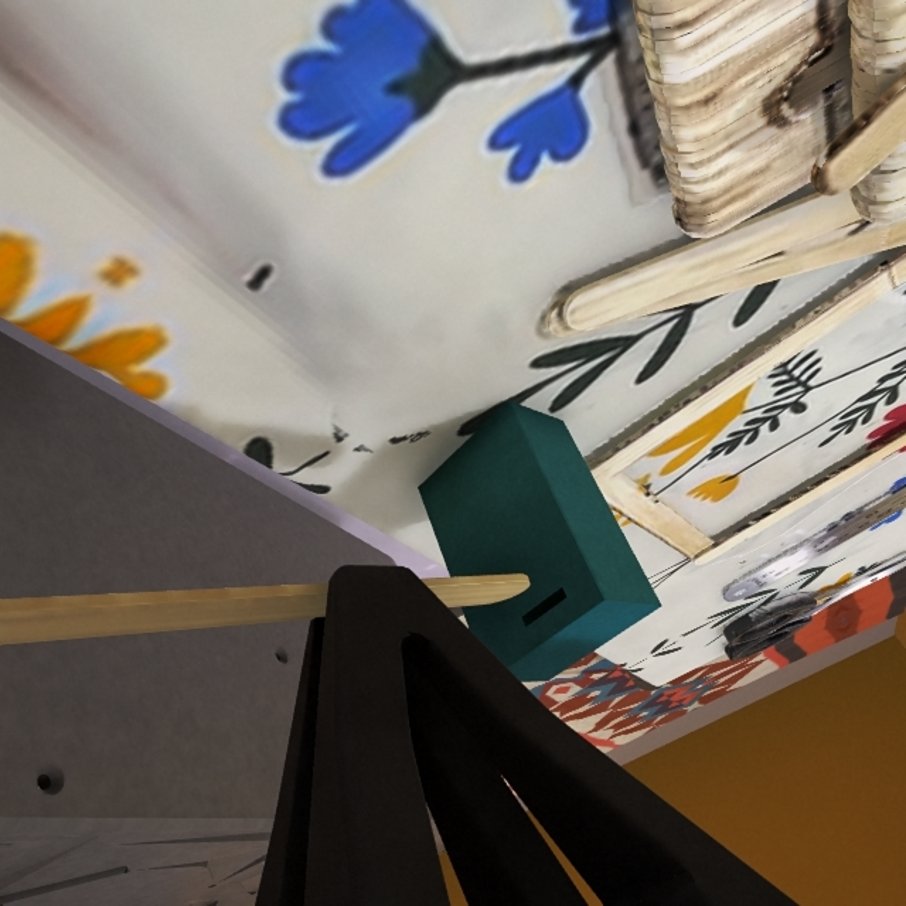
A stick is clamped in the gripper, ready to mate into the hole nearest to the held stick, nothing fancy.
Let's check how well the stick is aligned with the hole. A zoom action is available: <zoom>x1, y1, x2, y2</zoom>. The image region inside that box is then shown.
<zoom>430, 500, 610, 680</zoom>
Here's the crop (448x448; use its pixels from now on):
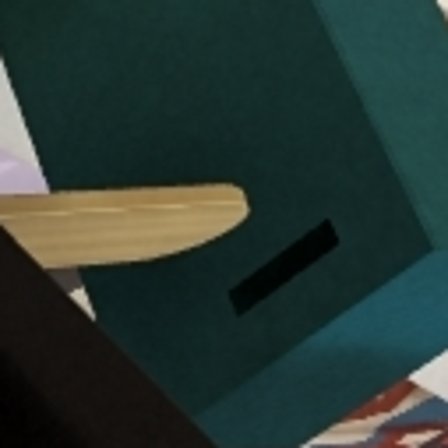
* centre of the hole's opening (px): (282, 268)
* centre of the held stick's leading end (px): (226, 220)
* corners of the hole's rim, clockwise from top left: (226, 292), (328, 217), (340, 243), (237, 318)
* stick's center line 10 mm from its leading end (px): (136, 226)
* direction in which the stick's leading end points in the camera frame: [0.77, 0.07, 0.64]
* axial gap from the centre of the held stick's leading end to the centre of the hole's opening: 9.9 mm
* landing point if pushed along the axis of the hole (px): (301, 228)
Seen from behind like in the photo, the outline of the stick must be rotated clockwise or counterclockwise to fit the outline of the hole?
counterclockwise
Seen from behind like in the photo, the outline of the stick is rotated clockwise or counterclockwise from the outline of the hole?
clockwise
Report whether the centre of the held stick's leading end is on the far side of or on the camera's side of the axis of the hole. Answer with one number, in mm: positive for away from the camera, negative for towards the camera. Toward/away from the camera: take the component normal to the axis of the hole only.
-1.8
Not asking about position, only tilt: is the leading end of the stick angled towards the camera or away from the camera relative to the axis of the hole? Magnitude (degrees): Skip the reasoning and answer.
towards, 4°
